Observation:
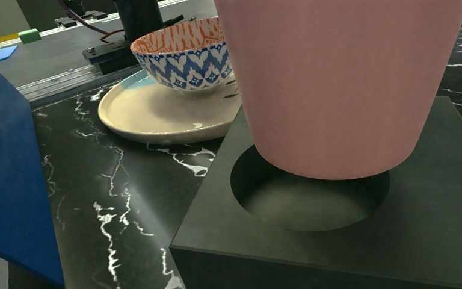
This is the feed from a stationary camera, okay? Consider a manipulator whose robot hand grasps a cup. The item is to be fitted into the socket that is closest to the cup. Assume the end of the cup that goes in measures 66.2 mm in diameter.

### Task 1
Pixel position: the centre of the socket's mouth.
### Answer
(305, 170)

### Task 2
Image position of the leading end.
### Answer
(328, 131)

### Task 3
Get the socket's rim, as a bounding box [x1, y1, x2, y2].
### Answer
[230, 130, 389, 230]

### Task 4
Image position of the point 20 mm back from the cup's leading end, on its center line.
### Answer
(329, 84)

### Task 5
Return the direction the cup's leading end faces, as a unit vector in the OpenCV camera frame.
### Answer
[0.16, 0.82, 0.54]

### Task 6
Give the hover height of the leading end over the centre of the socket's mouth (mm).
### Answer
20

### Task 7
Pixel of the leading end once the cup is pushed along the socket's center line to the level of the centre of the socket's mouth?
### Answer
(328, 171)

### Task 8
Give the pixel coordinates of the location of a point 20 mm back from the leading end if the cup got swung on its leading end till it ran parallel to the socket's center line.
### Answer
(329, 84)

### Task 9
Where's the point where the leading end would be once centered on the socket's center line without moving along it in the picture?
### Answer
(303, 131)

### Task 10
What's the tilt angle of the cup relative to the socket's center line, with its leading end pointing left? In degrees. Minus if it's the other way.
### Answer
0

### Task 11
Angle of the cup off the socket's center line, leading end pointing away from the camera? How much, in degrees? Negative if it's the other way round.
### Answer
0

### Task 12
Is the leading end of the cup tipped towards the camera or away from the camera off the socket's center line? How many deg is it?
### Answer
0°
